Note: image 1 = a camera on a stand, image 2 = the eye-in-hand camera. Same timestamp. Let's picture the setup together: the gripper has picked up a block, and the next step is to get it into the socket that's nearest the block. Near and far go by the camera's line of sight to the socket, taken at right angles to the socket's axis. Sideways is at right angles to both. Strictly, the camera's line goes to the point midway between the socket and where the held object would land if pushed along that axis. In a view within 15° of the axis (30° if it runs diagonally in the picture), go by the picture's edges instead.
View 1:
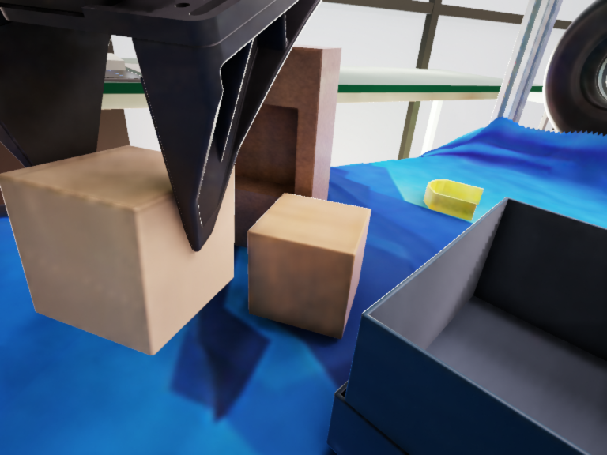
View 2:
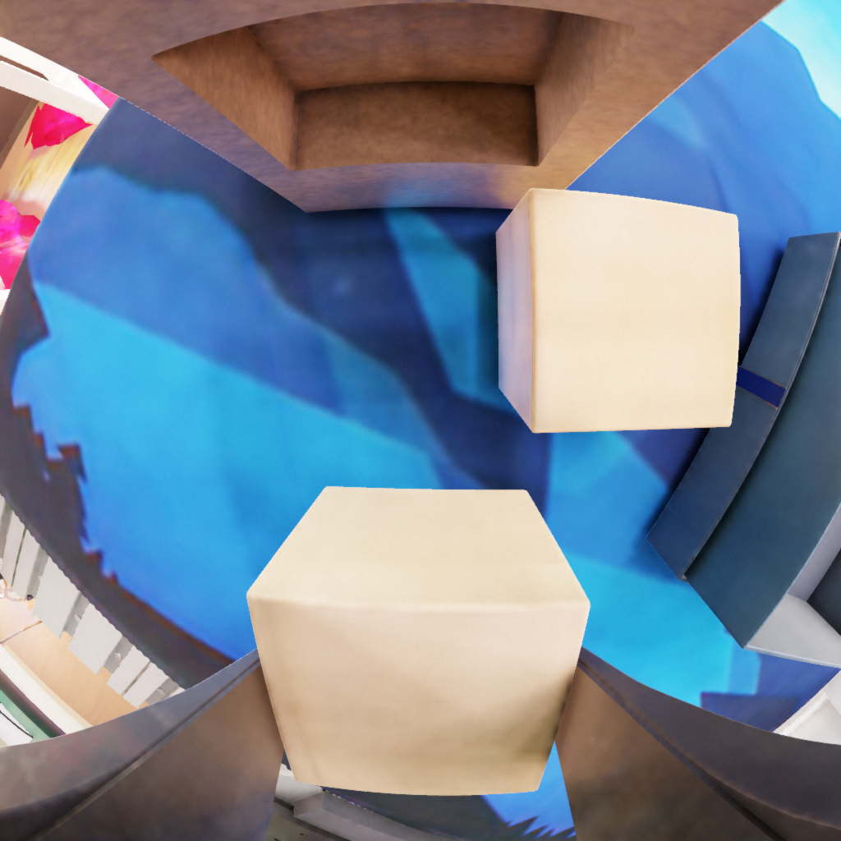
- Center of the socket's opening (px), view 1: [253, 150]
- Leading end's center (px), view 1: [182, 212]
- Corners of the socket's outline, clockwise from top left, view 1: [210, 97], [298, 108], [294, 200], [216, 184]
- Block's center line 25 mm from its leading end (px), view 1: [147, 231]
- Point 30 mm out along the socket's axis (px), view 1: [231, 162]
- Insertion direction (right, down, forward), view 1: [0.34, -0.44, 0.83]
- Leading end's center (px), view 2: [422, 531]
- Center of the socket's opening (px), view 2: [401, 109]
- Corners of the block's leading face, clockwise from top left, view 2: [324, 485], [527, 488], [593, 602], [243, 592]
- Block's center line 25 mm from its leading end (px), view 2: [421, 621]
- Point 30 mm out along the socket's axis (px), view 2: [400, 264]
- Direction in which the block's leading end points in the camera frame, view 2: [0.01, -0.98, -0.18]
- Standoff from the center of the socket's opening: 86 mm
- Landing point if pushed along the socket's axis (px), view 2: [423, 127]
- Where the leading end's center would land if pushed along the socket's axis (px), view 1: [258, 163]
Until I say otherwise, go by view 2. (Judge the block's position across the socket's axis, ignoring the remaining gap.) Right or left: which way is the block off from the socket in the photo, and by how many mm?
Right, 4 mm
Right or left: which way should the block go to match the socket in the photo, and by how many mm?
Left, 4 mm
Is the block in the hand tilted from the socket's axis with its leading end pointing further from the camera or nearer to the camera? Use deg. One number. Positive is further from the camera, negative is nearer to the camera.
4
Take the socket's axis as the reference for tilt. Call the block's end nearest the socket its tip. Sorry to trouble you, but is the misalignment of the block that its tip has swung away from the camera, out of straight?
Yes
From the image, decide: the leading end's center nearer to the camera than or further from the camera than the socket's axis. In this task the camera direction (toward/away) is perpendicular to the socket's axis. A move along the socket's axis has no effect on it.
Further
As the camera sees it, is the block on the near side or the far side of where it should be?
the far side
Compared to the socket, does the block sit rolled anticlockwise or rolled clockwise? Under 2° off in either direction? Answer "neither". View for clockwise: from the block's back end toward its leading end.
neither
